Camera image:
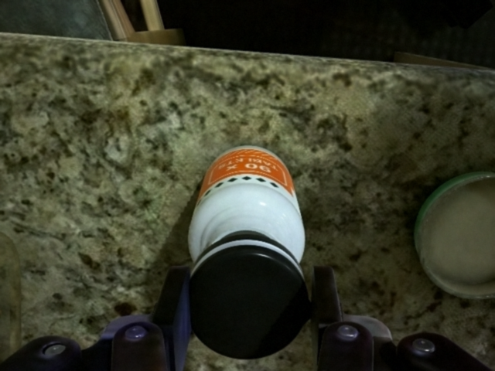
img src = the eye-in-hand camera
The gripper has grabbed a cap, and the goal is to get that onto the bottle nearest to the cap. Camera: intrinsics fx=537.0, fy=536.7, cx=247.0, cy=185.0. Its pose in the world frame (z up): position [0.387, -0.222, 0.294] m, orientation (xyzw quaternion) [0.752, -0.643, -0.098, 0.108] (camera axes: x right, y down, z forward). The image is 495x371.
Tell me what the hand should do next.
Shift the cap 2 mm away from the viewer. Then slide it straight on.

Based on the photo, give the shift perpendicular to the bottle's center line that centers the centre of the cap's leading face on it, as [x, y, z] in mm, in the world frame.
[-2.4, 0.1, 0.0]

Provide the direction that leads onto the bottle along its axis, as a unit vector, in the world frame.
[0.00, 0.00, -1.00]

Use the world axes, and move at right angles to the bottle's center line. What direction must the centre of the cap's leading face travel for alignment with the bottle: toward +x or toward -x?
-x

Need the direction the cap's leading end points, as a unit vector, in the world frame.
[-0.01, 0.02, -1.00]
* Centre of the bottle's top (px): (246, 265)
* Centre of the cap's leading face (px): (246, 287)
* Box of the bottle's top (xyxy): [205, 227, 286, 301]
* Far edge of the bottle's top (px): (245, 302)
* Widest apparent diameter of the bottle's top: 82 px
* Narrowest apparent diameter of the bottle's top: 74 px
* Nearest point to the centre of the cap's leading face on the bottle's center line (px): (245, 293)
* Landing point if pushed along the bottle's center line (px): (247, 259)
